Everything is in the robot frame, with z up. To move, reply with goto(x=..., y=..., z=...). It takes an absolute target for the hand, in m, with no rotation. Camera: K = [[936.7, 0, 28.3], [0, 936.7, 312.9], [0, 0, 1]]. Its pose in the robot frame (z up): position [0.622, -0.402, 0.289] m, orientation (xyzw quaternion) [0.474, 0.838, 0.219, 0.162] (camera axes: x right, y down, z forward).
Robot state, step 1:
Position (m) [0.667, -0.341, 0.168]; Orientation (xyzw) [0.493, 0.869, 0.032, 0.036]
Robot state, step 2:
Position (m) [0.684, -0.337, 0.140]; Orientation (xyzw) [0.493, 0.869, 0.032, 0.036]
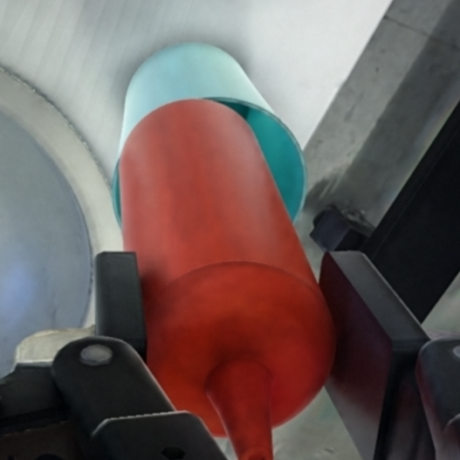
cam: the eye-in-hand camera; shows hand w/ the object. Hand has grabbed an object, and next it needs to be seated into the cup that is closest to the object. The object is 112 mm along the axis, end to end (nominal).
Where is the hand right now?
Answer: [0.684, -0.337, 0.140]
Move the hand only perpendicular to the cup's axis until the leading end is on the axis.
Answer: goto(x=0.688, y=-0.328, z=0.140)
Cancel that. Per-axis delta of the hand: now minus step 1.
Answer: [0.017, 0.004, -0.028]
